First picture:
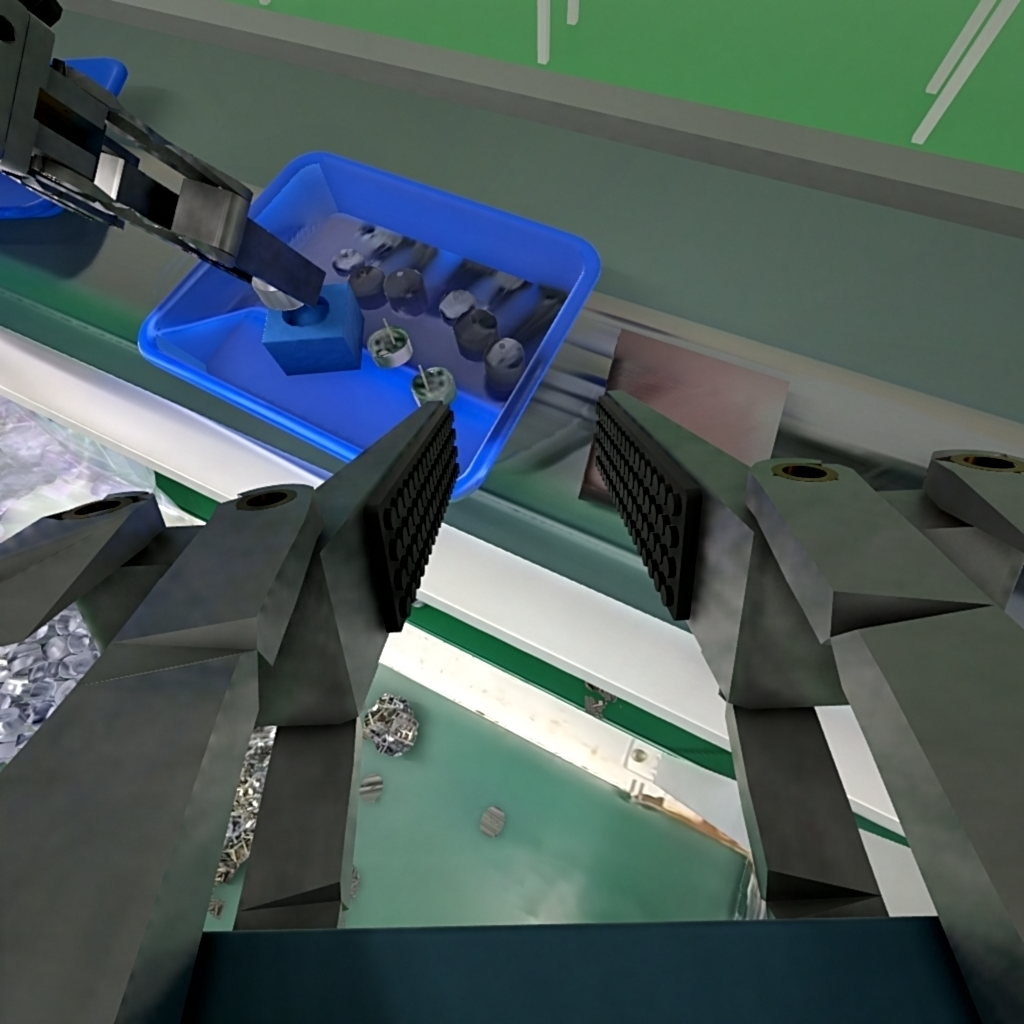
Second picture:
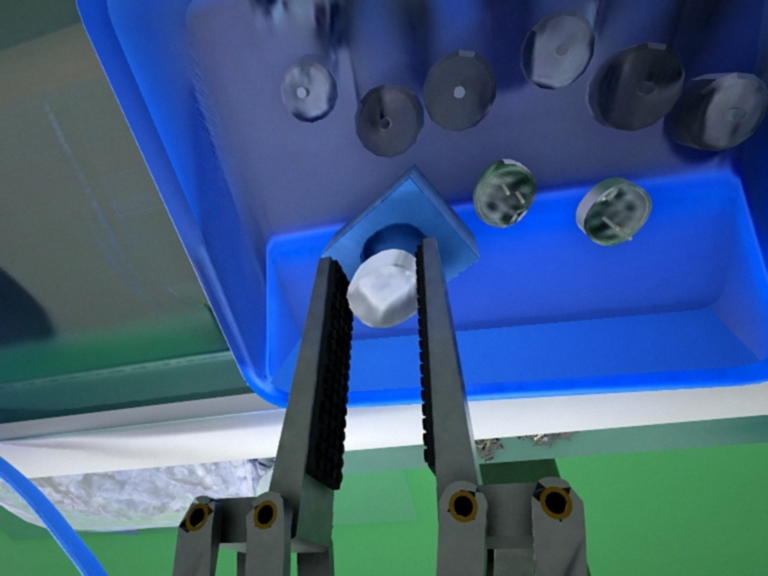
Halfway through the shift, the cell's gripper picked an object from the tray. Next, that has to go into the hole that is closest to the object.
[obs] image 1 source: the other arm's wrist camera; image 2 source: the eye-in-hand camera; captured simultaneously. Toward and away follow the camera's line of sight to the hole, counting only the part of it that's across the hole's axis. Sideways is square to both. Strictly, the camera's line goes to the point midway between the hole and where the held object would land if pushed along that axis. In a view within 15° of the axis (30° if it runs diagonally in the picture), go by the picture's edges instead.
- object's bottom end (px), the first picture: [288, 295]
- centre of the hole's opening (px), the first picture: [305, 310]
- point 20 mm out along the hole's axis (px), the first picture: [290, 284]
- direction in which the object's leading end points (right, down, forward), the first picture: [0.07, 0.38, 0.92]
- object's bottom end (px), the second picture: [389, 280]
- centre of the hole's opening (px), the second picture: [395, 256]
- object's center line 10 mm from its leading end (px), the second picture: [386, 291]
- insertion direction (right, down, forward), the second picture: [0.12, -0.43, 0.90]
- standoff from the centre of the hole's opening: 14.7 mm
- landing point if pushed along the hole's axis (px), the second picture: [393, 266]
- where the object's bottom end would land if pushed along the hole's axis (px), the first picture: [299, 314]
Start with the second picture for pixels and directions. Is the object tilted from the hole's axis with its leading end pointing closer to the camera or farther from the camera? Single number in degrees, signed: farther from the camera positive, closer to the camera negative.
0
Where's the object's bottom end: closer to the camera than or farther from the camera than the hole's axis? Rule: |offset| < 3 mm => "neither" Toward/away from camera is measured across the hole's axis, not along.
farther
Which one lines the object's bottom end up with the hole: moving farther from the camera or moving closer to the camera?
closer
